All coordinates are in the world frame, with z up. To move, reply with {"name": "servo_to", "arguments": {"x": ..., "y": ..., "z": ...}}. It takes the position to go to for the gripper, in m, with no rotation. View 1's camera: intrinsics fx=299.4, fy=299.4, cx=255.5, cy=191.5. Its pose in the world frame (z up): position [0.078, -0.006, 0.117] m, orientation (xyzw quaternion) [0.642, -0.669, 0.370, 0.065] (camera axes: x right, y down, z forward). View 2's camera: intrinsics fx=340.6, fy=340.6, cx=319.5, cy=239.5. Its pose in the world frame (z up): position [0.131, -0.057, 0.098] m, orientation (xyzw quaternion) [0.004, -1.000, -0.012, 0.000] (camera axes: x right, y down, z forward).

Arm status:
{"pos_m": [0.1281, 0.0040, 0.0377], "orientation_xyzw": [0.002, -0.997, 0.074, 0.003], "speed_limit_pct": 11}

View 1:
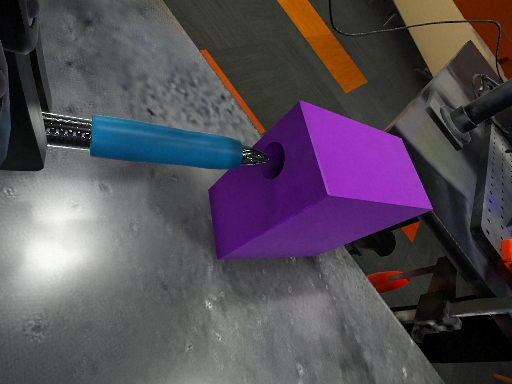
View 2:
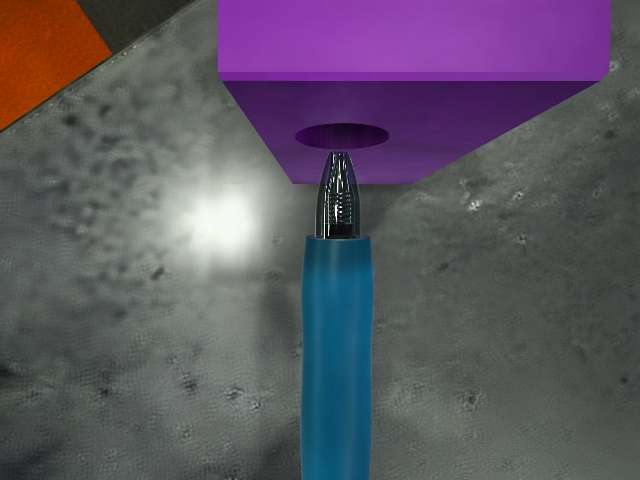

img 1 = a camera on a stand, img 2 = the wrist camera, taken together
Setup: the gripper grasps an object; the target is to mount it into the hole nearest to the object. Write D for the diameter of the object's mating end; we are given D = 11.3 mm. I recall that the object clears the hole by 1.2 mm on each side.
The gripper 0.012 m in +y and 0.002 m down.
{"name": "servo_to", "arguments": {"x": 0.1281, "y": 0.0160, "z": 0.0357}}
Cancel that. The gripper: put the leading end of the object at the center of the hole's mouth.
{"name": "servo_to", "arguments": {"x": 0.1277, "y": 0.0019, "z": 0.0378}}
